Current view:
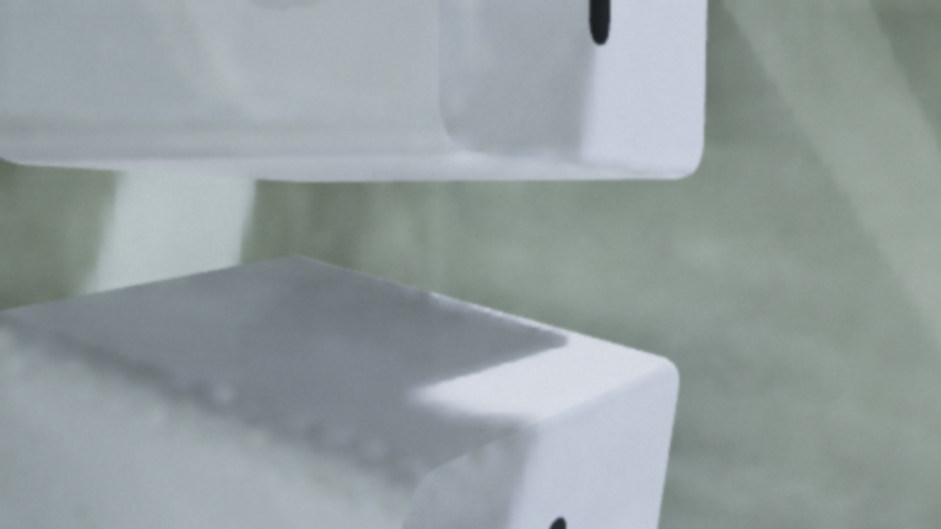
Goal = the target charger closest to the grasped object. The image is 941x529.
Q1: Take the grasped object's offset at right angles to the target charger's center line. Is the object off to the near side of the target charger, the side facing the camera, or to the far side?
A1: far
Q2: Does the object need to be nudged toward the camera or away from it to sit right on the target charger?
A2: Toward it
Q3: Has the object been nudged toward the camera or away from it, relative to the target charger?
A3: Away from it
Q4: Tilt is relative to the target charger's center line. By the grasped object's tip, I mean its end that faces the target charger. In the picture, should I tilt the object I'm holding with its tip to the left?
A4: Yes
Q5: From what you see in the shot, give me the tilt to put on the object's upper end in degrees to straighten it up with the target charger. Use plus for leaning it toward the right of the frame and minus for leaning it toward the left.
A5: 5°
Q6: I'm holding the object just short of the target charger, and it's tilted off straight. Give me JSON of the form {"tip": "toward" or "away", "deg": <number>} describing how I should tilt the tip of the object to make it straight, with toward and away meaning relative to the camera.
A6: {"tip": "away", "deg": 12}
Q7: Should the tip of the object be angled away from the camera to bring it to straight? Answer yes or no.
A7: yes
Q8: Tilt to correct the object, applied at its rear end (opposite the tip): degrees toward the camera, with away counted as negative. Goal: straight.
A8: 12°
